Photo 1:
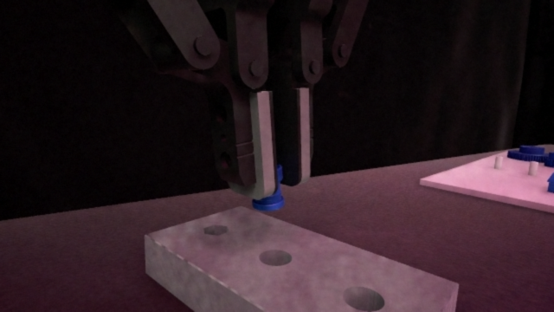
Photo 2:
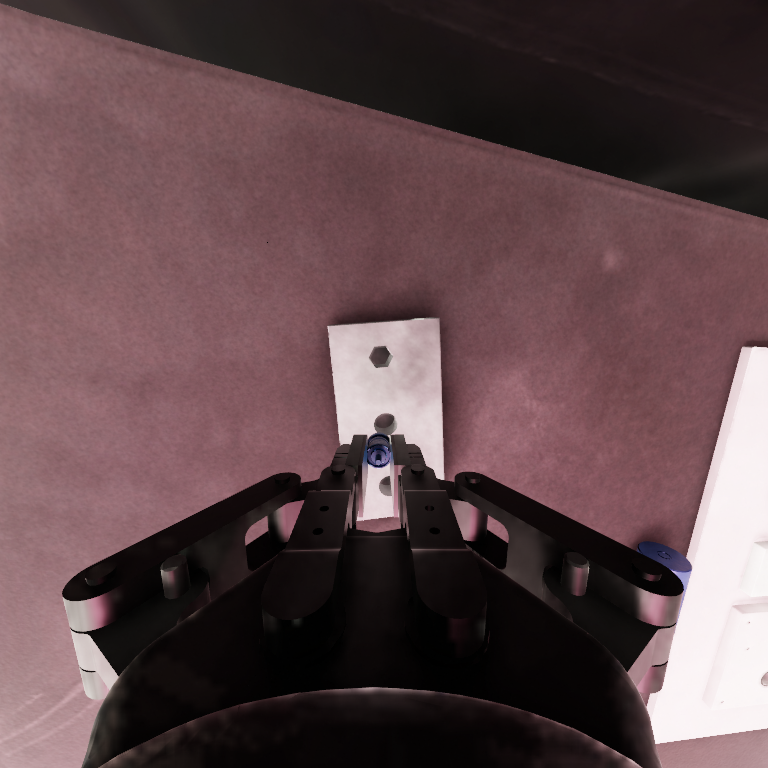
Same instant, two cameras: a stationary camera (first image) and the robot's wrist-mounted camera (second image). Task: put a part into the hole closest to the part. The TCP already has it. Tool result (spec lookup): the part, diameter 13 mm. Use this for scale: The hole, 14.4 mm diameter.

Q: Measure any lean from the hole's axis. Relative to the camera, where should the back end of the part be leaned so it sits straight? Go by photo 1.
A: Away from the camera
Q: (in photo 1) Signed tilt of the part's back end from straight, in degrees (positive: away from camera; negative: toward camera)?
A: -4°
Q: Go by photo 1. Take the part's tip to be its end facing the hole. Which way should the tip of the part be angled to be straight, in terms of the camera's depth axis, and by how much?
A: Toward the camera, 4°
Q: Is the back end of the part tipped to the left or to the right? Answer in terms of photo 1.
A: left
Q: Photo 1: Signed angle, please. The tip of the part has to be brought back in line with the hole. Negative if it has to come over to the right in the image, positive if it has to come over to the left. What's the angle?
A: 5°
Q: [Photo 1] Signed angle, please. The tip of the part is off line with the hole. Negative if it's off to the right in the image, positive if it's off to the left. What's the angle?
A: -5°
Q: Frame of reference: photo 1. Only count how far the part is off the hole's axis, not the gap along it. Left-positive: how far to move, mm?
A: -4 mm
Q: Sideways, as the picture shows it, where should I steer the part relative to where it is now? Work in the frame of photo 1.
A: Further right
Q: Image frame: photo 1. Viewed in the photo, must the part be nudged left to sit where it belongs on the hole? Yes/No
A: No
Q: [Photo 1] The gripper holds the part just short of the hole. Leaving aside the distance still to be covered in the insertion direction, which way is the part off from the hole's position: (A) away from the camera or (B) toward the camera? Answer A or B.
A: B
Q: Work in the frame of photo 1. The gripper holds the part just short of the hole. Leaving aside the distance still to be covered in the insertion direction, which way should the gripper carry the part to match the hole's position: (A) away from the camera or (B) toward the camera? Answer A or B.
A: A
